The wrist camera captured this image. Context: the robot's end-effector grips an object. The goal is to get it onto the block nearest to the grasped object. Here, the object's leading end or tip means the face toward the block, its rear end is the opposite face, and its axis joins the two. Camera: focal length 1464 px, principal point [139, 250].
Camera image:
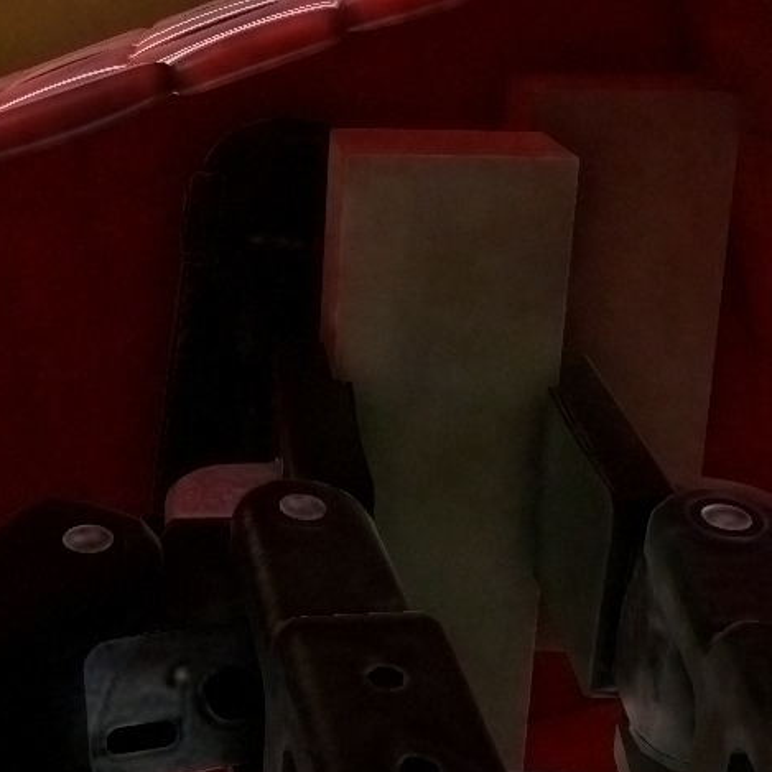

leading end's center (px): [415, 443]
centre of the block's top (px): [612, 385]
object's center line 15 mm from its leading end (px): [437, 495]
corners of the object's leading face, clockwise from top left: [329, 127], [543, 131], [492, 727], [300, 722]
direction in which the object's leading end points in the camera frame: [0.02, -0.25, 0.97]
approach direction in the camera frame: [0.01, -0.25, 0.97]
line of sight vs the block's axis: 26°
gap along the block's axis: 10.6 mm
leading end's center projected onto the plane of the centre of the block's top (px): [400, 411]
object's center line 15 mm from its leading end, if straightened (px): [439, 494]
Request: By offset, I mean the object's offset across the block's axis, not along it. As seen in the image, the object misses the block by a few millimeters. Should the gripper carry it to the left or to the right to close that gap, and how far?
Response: To the right, 26.4 mm
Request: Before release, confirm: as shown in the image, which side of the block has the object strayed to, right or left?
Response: Left
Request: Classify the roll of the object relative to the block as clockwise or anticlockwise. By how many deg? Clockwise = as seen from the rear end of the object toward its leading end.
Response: 0°
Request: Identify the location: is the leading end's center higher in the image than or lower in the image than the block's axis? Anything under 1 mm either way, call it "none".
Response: lower
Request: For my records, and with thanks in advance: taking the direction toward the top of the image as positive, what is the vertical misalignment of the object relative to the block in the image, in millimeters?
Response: -3.6 mm
